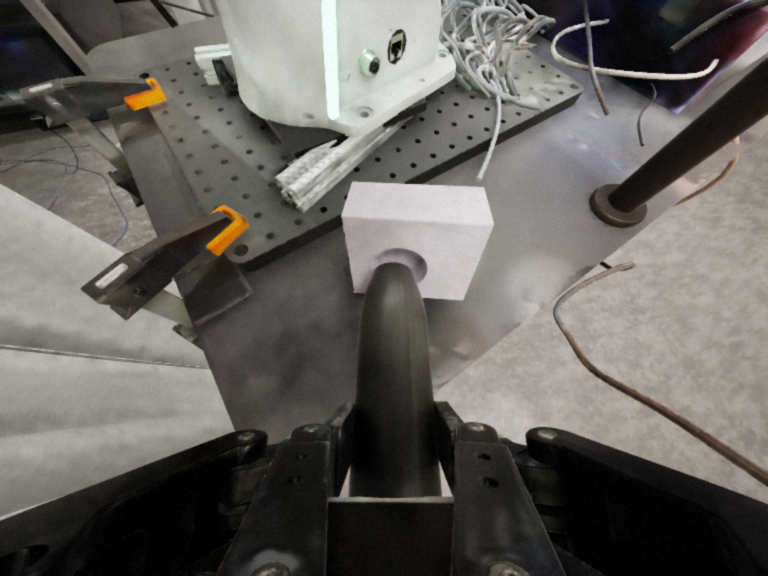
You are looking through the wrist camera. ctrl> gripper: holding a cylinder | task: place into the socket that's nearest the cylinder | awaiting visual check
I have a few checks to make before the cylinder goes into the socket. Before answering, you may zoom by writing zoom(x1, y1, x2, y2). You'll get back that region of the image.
zoom(220, 130, 600, 510)
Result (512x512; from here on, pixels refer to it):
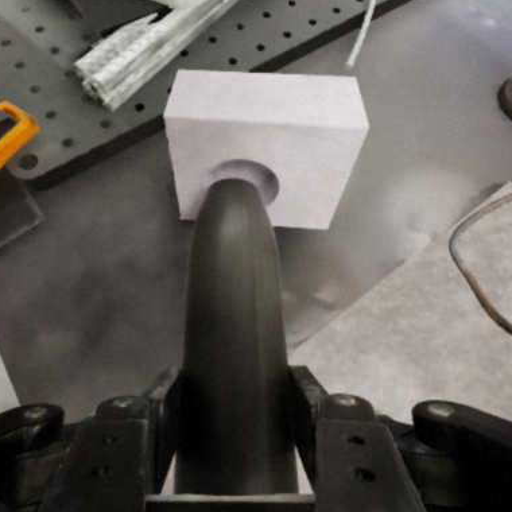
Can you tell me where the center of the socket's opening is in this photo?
[240, 188]
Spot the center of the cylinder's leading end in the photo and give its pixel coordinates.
[232, 191]
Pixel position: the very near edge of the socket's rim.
[243, 159]
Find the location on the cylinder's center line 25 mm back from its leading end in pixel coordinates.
[232, 239]
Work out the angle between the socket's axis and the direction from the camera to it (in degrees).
48
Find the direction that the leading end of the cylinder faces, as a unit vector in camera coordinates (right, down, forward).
[0.01, -0.87, 0.49]
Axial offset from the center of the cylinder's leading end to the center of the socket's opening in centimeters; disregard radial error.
0.24 cm
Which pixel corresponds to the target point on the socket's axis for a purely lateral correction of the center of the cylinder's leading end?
[240, 191]
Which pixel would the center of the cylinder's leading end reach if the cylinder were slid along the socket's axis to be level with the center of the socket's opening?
[232, 187]
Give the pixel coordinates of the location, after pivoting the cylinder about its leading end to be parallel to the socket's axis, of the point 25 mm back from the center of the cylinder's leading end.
[227, 234]
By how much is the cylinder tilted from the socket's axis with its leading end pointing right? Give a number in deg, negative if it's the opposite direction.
-5
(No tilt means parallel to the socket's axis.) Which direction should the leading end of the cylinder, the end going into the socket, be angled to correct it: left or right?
right
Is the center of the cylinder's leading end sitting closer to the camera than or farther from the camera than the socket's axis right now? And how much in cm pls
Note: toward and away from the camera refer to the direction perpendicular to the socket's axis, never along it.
0.05 cm farther
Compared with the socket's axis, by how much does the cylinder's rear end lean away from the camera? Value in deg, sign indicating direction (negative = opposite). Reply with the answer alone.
8
